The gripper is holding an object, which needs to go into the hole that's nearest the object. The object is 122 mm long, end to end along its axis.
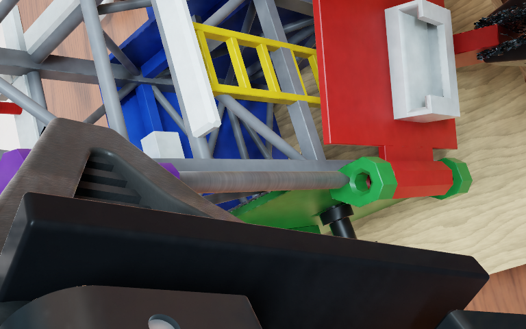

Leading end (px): [347, 179]
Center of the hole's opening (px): [360, 182]
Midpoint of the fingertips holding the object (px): [63, 175]
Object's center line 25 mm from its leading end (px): [303, 180]
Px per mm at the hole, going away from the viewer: 2.4
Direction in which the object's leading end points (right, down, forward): [0.68, 0.01, 0.73]
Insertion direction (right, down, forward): [0.67, 0.00, 0.74]
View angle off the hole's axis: 33.2°
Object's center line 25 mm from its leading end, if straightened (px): [303, 181]
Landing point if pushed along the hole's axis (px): [349, 179]
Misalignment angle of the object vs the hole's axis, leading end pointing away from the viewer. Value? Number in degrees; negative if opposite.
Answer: -0.8
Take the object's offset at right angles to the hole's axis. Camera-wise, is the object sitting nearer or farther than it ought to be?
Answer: farther
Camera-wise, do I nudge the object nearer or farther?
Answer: nearer
